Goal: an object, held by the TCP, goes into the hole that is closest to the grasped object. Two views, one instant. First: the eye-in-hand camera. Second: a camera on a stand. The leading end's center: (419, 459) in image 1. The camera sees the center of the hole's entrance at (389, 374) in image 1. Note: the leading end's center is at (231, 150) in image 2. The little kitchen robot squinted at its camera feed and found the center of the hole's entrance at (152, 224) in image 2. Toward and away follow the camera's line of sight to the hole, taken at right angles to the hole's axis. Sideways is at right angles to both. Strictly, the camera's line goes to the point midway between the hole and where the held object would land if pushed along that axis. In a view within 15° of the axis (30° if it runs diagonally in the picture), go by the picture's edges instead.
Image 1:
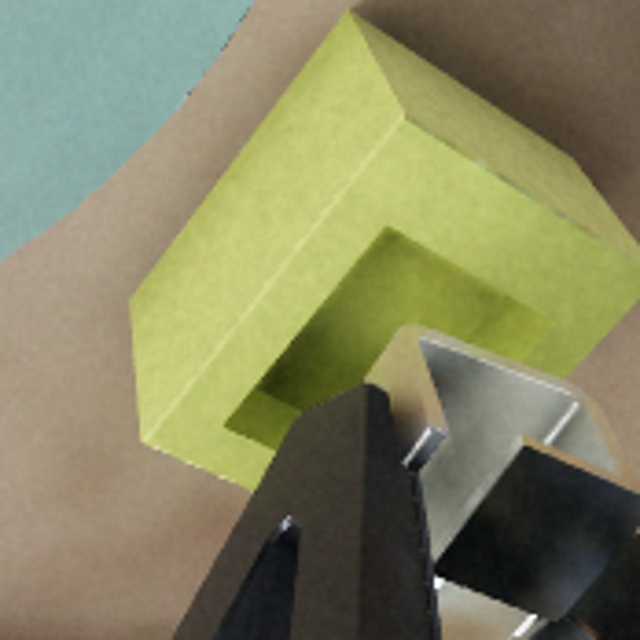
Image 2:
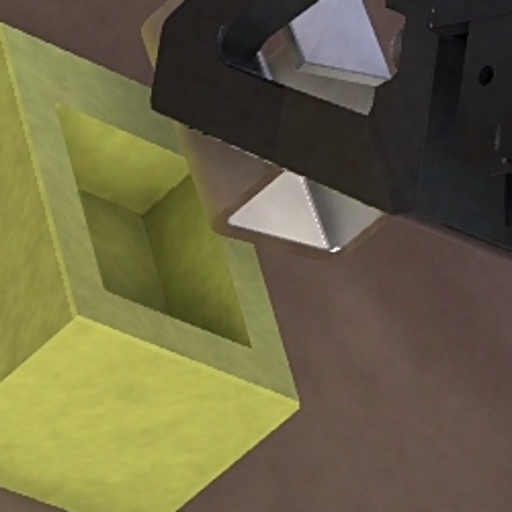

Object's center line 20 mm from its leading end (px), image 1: (460, 595)
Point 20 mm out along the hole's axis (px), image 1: (429, 483)
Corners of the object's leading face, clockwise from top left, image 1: (400, 315), (587, 387), (435, 583), (255, 529)
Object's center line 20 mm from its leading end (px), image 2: (333, 64)
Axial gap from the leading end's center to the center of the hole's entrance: 16.5 mm
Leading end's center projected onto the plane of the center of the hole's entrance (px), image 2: (149, 222)
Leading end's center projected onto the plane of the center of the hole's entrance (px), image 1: (386, 371)

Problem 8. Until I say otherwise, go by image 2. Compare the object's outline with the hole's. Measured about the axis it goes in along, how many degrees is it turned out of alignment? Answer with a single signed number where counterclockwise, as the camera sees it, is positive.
+8 degrees

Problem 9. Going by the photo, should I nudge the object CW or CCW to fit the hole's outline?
Nudge it 8° CW.

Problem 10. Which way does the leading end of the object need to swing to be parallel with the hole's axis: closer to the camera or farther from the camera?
Closer

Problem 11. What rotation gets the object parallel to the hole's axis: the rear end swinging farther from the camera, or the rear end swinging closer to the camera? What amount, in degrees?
Farther, 2°

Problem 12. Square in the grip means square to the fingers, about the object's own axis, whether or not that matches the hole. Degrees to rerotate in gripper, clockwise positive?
+7°

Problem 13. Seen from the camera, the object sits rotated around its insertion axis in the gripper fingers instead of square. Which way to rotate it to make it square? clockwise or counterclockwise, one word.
clockwise

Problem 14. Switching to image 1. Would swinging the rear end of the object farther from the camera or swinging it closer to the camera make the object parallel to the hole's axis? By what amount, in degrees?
Closer, 1°
